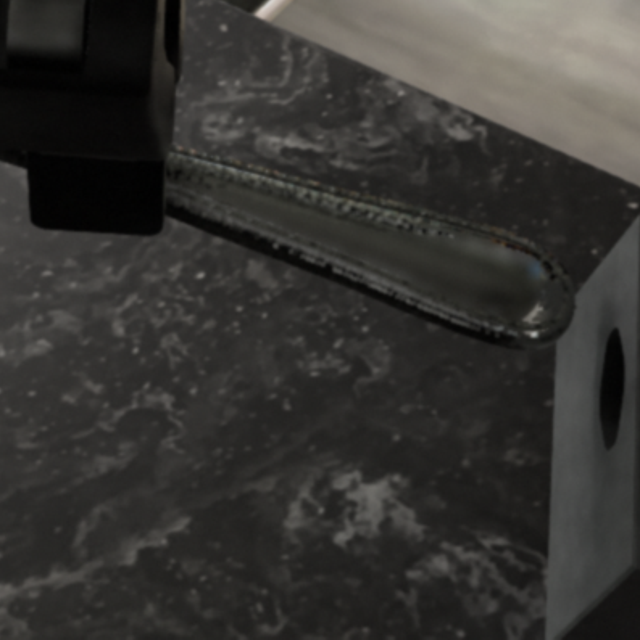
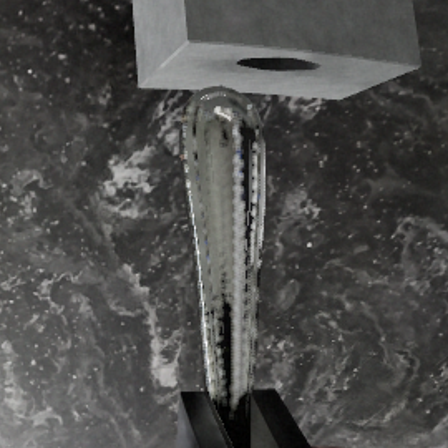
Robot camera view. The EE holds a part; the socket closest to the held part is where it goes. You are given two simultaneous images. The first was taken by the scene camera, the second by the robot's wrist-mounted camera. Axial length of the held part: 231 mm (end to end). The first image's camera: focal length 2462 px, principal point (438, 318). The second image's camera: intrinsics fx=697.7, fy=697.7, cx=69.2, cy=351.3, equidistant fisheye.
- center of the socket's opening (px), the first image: (612, 388)
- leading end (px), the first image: (572, 310)
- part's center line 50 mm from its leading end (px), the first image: (309, 225)
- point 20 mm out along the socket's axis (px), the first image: (502, 367)
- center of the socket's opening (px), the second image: (279, 64)
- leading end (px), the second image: (219, 87)
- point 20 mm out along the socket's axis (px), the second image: (285, 139)
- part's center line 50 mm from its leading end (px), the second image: (228, 283)
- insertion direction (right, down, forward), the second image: [-0.05, -0.99, -0.11]
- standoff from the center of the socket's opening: 6.4 mm
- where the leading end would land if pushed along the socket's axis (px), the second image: (217, 64)
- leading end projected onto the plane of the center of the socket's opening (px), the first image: (606, 317)
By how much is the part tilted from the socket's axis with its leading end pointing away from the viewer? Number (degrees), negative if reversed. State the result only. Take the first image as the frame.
4
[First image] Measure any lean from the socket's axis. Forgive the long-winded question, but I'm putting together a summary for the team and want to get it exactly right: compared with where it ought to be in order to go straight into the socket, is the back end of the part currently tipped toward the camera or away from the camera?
Toward
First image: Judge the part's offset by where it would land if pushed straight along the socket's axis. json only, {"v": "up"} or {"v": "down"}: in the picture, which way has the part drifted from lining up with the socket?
{"v": "up"}
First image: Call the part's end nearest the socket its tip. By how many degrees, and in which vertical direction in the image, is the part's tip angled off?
6° down
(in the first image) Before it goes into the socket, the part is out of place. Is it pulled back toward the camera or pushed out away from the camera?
Pushed out
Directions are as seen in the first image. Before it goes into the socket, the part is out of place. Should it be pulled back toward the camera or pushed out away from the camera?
Pulled back
